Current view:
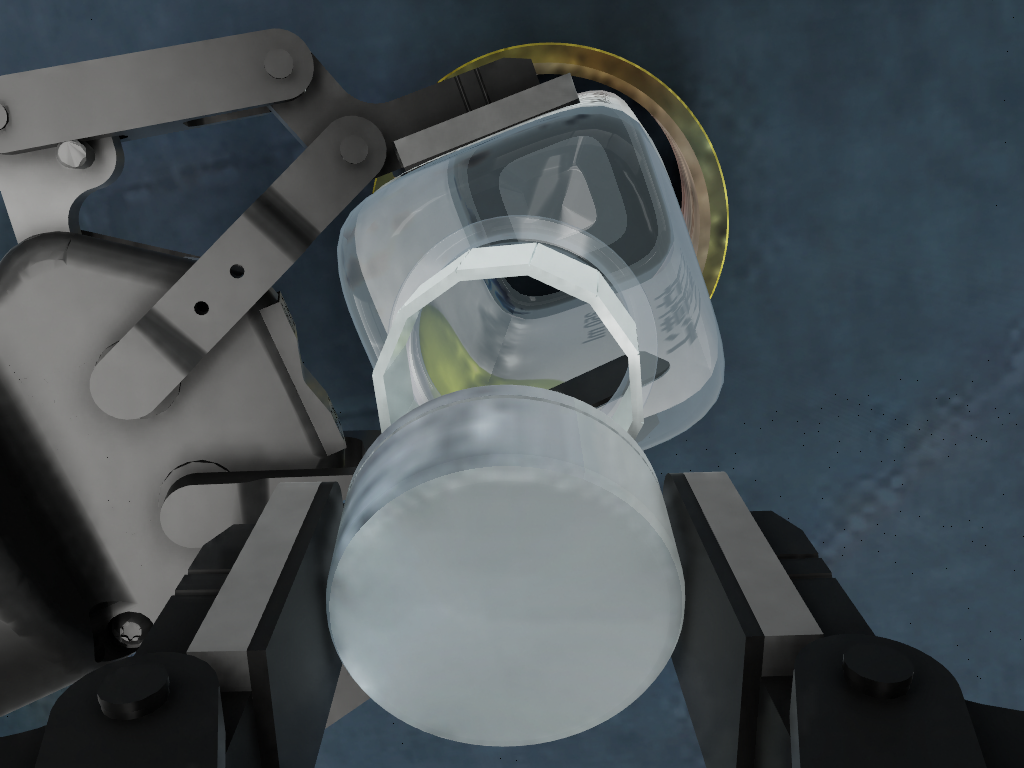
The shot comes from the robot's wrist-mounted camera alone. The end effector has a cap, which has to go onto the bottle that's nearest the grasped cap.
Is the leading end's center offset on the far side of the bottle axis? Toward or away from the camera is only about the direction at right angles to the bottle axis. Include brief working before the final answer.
Leading end at x=504, y=526, bottle at x=506, y=398
Gap along the axis ≈ 4.5 mm
Pushed straight on, it lands at x=507, y=510
Its miss has a component of 108.7 px to the far side
Scale that way ≈ 7.08 px/mm
Offset = 108.7 / 7.08 = 15.4 mm
So: Yes

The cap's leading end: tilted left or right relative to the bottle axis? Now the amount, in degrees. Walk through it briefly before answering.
Leading end at x=504, y=526
10 mm back along its center line: x=505, y=574
If it were straight, that would be at x=496, y=566
The difference has a component of 10.7 px right
At about 8.5 px/mm, that's 10.7 / 8.5 = 1.3 mm
Its rear end leans asin(1.3 / 10) = 7° that way, so its leading end points left
So: Left, 7°

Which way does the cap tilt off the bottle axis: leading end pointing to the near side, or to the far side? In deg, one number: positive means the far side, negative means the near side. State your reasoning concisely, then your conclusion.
Leading end at x=504, y=526
10 mm back along its center line: x=505, y=574
If it were straight, that would be at x=496, y=566
The difference has a component of 6.9 px to the far side
At about 7.45 px/mm, that's 6.9 / 7.45 = 0.9 mm
Its rear end leans asin(0.9 / 10) = 5° that way, so its leading end points to the near side
So: -5
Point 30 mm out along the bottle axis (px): x=477, y=503
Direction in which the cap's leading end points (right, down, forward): [-0.01, -0.43, 0.90]
